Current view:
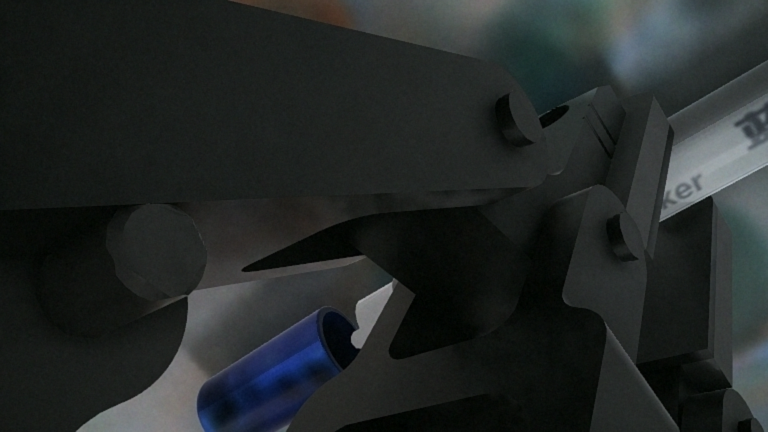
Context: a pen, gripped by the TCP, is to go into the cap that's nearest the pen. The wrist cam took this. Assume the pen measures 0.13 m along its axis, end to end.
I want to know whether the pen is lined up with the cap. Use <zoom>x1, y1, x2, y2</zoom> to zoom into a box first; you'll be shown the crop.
<zoom>270, 250, 410, 390</zoom>
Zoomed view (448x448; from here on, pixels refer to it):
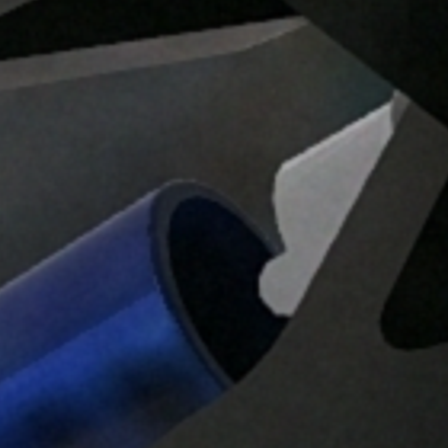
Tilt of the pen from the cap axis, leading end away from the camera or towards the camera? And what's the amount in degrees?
0°
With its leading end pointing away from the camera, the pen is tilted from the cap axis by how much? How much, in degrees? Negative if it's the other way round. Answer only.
0
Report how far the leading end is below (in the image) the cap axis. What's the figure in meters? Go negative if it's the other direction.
0.000
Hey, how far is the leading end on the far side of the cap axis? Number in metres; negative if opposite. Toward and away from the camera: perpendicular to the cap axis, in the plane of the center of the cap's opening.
0.001
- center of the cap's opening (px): (243, 302)
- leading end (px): (265, 298)
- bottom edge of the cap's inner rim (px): (302, 409)
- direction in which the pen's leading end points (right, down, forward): [-0.81, 0.50, 0.31]
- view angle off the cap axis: 64°
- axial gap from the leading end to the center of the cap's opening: 0.001 m
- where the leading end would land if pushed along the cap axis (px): (251, 307)
